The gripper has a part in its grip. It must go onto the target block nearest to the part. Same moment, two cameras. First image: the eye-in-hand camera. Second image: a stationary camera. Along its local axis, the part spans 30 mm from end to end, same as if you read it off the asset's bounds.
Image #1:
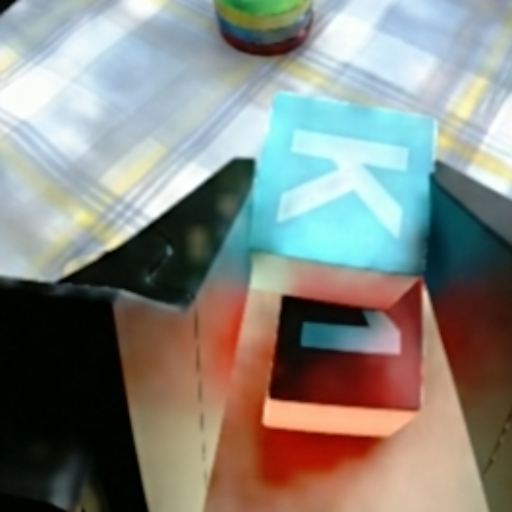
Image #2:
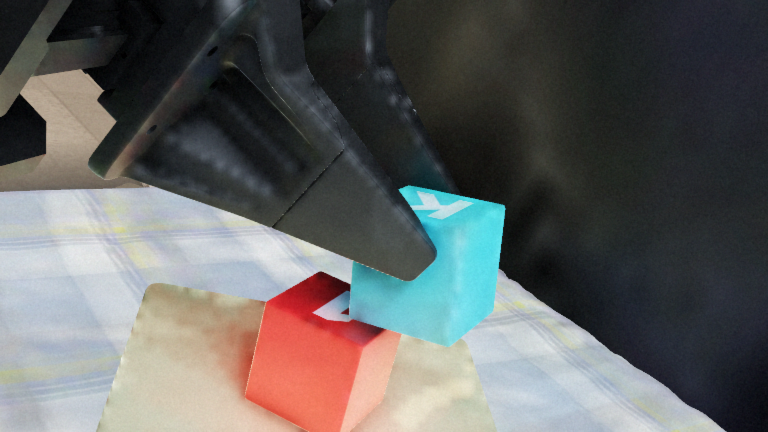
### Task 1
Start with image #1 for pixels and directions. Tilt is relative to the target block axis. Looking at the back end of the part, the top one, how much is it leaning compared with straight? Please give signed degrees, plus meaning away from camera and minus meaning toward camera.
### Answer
-10.5°
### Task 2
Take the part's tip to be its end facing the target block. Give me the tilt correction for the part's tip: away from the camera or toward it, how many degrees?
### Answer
Toward the camera, 10.5°
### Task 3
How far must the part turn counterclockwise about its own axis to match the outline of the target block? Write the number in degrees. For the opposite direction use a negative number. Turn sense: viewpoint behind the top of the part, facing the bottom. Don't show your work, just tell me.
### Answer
4.2
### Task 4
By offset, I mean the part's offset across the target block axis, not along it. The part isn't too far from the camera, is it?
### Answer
Yes, it is.
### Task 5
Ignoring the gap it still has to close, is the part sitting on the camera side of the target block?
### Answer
No
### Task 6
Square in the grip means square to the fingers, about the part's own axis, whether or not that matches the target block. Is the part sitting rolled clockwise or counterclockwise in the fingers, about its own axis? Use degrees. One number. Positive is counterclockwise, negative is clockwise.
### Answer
-9.8
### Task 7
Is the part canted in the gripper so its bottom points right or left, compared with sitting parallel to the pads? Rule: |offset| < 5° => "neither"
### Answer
neither
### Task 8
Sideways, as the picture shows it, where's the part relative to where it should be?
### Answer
Too far left
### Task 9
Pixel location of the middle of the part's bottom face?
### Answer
(328, 233)
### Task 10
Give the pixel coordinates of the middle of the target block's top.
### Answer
(351, 337)
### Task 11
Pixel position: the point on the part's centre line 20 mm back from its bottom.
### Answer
(339, 200)
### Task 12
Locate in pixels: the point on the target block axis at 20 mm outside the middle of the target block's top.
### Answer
(367, 300)
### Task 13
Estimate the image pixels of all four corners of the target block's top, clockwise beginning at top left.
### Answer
(283, 263), (425, 275), (423, 411), (265, 400)
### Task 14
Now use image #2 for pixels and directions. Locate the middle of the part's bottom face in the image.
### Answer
(422, 315)
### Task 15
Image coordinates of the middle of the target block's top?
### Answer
(339, 305)
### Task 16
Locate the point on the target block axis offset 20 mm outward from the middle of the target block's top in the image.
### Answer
(356, 238)
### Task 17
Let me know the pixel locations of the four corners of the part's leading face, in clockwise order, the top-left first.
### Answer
(347, 318), (399, 286), (494, 312), (449, 349)
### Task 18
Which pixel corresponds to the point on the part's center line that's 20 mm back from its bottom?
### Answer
(429, 244)
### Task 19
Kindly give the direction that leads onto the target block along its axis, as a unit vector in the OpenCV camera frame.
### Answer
[-0.24, 0.90, 0.35]
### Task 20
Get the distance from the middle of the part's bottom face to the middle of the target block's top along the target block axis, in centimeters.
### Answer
0.40
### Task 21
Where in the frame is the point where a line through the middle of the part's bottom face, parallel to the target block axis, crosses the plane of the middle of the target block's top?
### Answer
(418, 328)
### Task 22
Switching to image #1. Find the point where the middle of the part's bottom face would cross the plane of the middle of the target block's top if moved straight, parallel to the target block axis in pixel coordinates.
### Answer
(326, 241)
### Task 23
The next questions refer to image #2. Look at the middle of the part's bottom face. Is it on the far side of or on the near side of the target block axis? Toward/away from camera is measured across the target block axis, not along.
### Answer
Near side
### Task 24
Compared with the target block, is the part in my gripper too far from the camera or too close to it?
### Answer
It's too close to the camera.
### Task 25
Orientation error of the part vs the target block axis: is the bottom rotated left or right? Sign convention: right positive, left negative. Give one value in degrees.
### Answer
10.3
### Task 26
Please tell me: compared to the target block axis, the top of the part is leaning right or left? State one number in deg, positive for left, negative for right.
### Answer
10.3
